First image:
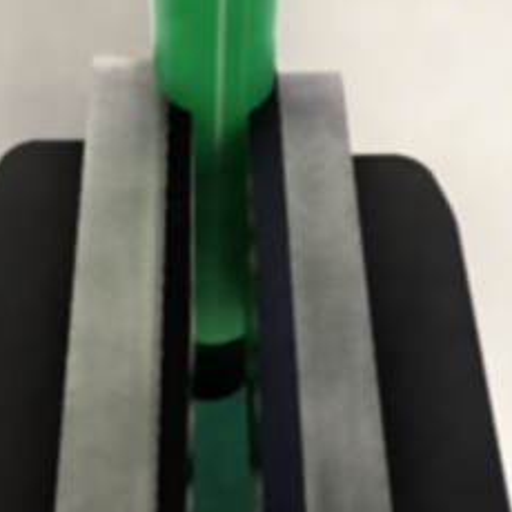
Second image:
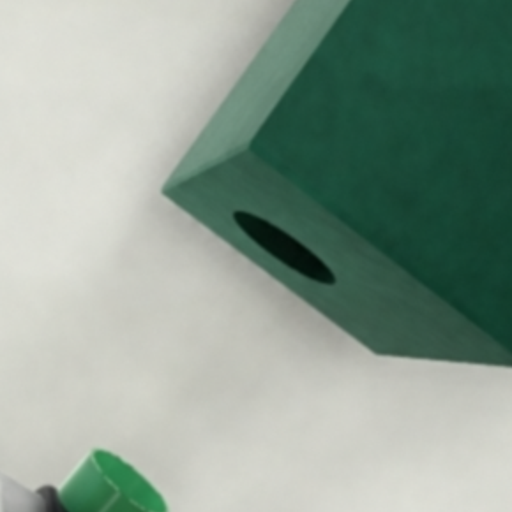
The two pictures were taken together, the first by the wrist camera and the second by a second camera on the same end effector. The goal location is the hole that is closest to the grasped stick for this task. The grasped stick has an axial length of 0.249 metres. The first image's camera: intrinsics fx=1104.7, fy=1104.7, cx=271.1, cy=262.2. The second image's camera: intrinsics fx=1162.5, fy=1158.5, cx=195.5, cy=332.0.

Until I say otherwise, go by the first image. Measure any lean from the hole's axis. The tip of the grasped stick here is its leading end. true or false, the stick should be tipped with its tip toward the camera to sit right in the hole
false
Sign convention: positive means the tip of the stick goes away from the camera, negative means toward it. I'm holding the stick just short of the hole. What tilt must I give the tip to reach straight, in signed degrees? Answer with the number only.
16
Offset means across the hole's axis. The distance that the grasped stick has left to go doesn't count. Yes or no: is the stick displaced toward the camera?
Yes
